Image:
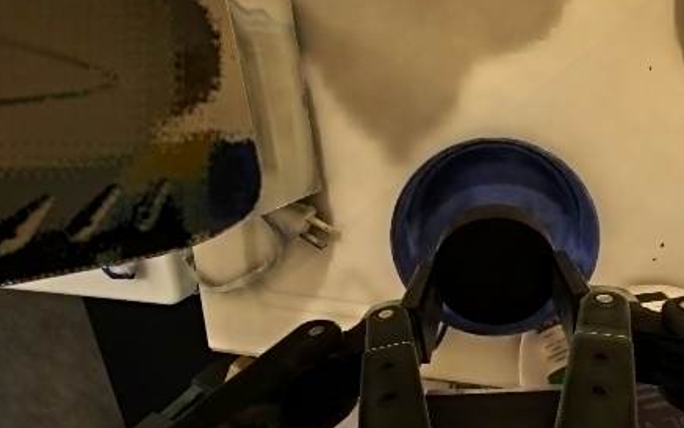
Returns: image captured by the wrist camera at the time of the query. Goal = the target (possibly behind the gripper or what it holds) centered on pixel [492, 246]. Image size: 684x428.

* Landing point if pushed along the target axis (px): (494, 236)
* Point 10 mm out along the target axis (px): (492, 253)
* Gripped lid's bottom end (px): (494, 257)
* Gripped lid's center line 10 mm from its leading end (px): (494, 269)
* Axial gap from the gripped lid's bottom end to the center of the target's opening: 30.0 mm
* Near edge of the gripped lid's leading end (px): (495, 203)

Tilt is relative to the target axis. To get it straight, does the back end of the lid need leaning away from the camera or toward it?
Toward the camera

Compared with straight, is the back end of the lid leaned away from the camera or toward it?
Away from the camera
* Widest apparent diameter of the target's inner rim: 203 px
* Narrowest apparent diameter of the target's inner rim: 192 px

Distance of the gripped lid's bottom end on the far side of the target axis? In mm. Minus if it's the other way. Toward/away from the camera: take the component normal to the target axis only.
-5.5

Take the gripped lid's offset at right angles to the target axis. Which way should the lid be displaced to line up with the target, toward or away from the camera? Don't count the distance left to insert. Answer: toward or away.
away
